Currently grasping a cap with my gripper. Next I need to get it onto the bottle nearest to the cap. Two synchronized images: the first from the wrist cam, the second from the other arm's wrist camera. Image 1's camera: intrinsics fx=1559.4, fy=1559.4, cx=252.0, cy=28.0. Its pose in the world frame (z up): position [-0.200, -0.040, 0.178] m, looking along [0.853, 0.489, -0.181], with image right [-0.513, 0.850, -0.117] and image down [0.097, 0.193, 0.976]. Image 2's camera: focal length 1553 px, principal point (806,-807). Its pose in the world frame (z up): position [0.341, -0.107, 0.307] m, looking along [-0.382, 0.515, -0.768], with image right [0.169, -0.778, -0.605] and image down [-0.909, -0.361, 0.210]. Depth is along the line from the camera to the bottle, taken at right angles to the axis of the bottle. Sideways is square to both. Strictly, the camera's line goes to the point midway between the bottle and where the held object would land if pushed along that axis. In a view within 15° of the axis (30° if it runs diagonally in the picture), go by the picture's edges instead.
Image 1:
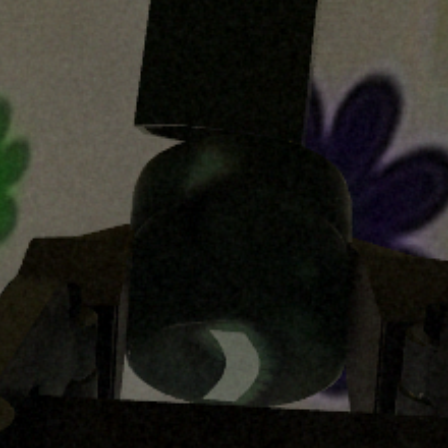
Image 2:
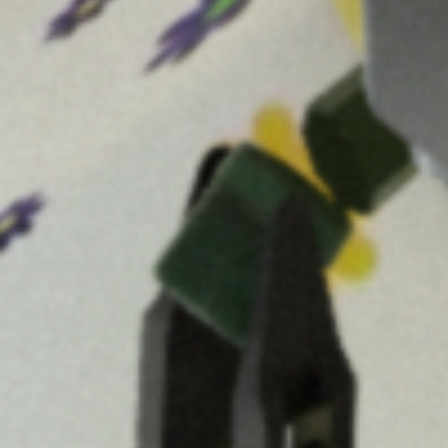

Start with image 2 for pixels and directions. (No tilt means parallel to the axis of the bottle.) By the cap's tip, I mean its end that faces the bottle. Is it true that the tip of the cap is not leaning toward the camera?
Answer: No

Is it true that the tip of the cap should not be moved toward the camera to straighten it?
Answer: Yes

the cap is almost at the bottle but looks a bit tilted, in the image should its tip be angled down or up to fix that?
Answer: its tip should be angled down.

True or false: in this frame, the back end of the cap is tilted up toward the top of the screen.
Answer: False

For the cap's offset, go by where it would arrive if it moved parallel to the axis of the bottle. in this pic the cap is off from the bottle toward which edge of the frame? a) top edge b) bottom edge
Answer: a

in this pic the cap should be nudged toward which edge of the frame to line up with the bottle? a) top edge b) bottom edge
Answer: b

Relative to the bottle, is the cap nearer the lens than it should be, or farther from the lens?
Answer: Farther

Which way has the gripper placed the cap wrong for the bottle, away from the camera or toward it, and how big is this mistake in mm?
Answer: Away from the camera, 3.6 mm.
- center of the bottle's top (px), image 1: (220,138)
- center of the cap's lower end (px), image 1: (242,185)
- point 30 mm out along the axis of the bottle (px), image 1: (195,344)
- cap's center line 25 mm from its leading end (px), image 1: (236,342)
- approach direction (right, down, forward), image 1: [0.12, -0.98, 0.18]
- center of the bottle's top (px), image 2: (336,160)
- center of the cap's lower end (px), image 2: (301,178)
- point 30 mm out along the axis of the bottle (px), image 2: (213,261)
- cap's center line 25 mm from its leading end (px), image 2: (219,300)
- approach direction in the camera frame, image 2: [0.61, -0.21, 0.77]
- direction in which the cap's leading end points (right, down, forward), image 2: [0.48, -0.63, 0.61]
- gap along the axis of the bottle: 6.6 mm
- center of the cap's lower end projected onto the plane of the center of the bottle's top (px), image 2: (326,157)
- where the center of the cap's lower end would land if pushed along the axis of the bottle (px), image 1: (247,141)

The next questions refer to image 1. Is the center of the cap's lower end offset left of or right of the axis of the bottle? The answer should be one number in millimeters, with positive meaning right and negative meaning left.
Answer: 4.0

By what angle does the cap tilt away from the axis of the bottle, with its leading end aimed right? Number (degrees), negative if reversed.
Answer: -3.6
